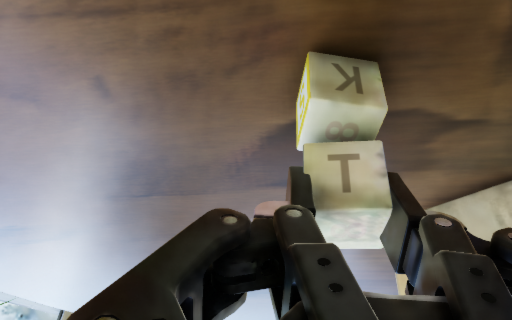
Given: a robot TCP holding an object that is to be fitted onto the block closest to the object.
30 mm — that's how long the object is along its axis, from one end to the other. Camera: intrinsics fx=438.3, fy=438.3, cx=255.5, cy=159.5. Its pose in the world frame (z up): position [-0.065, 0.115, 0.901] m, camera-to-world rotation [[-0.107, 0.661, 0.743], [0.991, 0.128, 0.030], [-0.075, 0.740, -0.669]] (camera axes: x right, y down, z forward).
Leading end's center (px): [340, 164]
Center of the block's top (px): [339, 131]
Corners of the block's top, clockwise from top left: [309, 97], [390, 108], [366, 161], [295, 152]
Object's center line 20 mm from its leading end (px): [344, 206]
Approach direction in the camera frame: [0.08, -0.74, 0.67]
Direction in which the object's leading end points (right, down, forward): [0.05, -0.78, 0.62]
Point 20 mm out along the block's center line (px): [342, 170]
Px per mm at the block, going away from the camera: 1.9
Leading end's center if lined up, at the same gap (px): [340, 136]
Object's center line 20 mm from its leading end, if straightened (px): [343, 204]
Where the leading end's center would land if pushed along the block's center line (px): [340, 159]
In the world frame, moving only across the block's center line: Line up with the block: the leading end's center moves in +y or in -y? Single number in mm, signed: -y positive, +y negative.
4.2
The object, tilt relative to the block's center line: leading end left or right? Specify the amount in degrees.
0.5 degrees left
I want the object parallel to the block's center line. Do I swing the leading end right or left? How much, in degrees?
0.5 degrees right
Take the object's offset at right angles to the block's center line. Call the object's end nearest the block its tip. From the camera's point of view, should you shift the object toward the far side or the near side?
The near side
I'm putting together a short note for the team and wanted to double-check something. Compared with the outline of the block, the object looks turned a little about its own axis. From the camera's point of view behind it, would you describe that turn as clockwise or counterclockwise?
Counterclockwise
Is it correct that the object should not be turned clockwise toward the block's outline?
No
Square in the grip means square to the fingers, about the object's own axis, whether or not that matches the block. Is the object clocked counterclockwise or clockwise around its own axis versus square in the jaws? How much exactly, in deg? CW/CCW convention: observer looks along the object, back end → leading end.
9.1 degrees counterclockwise
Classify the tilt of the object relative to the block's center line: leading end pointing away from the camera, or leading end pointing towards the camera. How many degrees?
3.9 degrees towards
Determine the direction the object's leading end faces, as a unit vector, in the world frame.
[-0.06, -0.03, -1.00]
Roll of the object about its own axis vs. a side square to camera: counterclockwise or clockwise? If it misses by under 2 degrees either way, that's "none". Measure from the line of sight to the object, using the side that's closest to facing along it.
Clockwise
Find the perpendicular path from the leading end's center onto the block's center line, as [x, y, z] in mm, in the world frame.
[-15.6, -4.2, 0.0]
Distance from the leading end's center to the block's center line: 16.2 mm
